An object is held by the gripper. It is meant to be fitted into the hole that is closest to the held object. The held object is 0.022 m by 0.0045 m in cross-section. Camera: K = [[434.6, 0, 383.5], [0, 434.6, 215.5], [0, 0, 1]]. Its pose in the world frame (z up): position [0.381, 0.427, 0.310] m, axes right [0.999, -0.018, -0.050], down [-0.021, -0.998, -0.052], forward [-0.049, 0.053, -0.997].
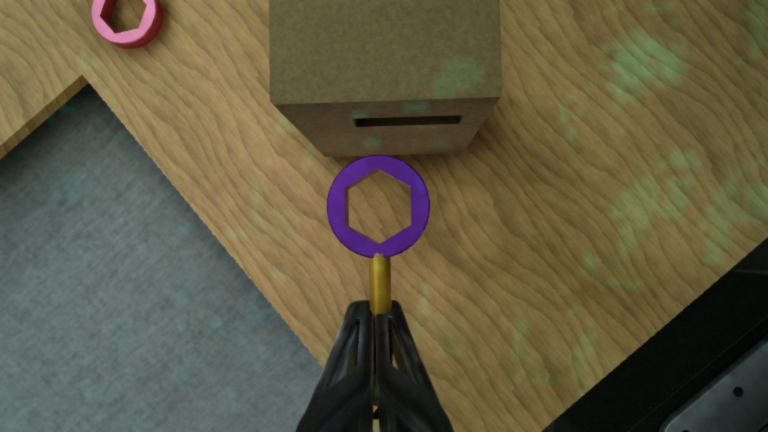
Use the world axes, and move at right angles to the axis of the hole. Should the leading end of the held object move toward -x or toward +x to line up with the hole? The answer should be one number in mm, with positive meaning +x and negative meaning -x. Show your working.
Move to the right ≈ 6.7 mm, along [1.00, 0.00, -0.02]
Move away from the viewer ≈ 5.2 mm, along [-0.02, 0.00, -1.00]
x: 6.7 × 1.0 + 5.2 × -0.02 = 6.6 mm
Answer: 6.6
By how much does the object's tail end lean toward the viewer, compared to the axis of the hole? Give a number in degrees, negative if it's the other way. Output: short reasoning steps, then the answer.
If it were straight, the object would be seen about 79° from end-on
It's seen about 81° from end-on
Its tail end leans 81 - 79 = 2° away from the viewer, so its leading end points toward the viewer
Answer: -2
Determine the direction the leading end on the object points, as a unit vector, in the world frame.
[0.01, 1.00, 0.03]
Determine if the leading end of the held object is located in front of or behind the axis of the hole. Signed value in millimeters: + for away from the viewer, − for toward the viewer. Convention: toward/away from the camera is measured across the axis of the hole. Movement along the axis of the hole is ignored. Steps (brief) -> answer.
Leading end at (378, 155), hole at (407, 121)
Gap along the axis ≈ 8.8 mm
Pushed straight in, it lands at (377, 115)
Its miss has a component of 6.4 px toward the viewer
Scale that way ≈ 1.24 px/mm
Offset = 6.4 / 1.24 = 5.2 mm
Answer: -5.2
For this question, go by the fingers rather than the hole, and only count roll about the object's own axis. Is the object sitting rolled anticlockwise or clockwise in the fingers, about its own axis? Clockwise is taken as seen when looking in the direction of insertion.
Anticlockwise
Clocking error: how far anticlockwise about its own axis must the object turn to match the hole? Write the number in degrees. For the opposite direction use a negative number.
-3
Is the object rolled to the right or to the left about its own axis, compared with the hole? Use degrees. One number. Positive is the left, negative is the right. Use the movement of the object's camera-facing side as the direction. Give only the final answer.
3
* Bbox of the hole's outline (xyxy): [352, 115, 463, 126]
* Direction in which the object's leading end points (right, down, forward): [-0.01, -1.00, 0.02]
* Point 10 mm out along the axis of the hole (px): (408, 164)
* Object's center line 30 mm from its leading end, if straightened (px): (380, 295)
